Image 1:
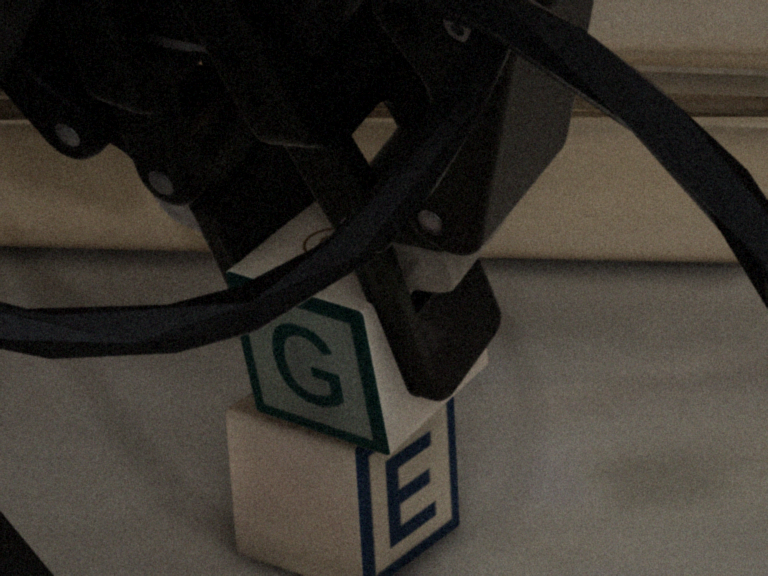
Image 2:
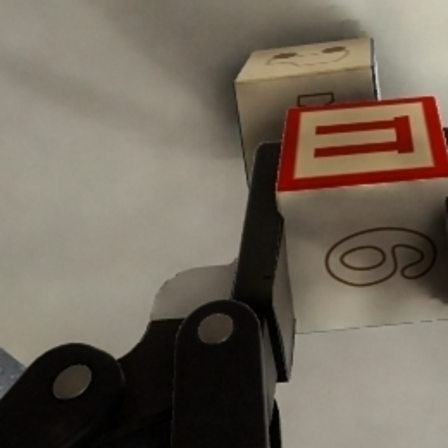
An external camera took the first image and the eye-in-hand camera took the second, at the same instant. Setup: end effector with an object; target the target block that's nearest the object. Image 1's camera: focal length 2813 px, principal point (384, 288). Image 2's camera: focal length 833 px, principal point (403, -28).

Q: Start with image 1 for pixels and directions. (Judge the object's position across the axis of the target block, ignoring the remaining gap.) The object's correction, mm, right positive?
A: -6.1 mm
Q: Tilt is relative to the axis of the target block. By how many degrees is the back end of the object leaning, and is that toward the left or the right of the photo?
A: 6.4°, toward the left.
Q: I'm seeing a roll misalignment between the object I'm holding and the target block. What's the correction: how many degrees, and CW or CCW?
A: 2.6° CCW
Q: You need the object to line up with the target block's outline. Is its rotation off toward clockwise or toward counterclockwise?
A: It's off toward clockwise.
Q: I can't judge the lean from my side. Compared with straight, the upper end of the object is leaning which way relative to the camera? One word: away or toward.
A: toward
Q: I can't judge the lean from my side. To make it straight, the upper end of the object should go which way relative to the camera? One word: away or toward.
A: away
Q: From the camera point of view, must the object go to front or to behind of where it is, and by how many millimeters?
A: To behind, 10.4 mm
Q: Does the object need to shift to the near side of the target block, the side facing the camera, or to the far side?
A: far
